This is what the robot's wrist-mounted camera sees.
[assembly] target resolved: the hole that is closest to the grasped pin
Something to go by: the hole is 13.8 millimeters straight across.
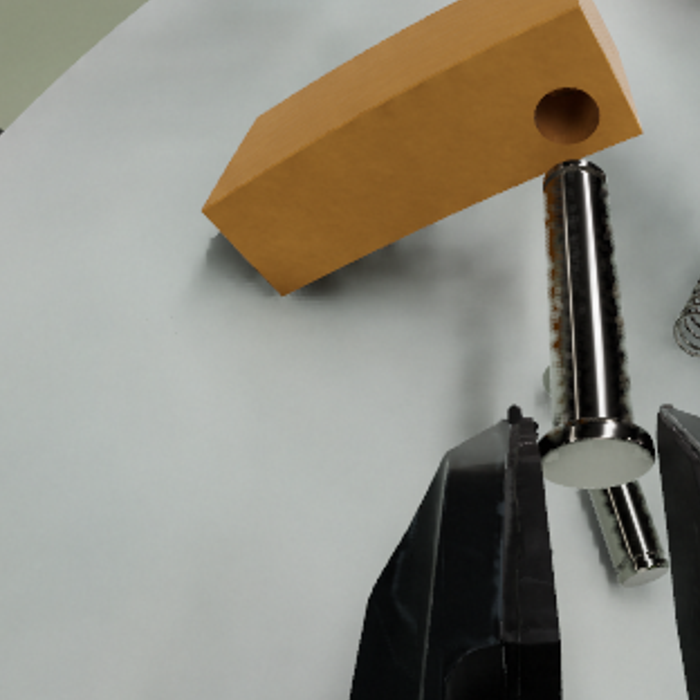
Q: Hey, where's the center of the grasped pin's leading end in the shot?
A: [574, 181]
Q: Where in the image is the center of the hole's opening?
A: [567, 116]
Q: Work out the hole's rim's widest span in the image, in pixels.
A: 66 px
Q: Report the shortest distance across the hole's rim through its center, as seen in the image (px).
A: 57 px
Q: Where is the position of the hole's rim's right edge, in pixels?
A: [599, 113]
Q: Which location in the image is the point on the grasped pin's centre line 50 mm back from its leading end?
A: [592, 415]
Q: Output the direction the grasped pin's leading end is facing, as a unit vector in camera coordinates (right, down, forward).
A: [-0.01, -0.87, 0.49]
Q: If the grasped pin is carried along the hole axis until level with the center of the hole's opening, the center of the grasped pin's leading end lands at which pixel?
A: [568, 126]
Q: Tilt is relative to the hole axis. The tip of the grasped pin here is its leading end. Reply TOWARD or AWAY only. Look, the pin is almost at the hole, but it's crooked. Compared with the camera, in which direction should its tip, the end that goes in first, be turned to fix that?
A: AWAY
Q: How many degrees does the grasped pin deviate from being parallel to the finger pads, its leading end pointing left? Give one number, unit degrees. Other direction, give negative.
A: 0
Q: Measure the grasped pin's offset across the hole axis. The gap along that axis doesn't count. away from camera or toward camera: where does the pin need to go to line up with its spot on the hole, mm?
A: toward camera, 2 mm
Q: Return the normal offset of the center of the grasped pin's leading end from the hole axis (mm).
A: 2 mm
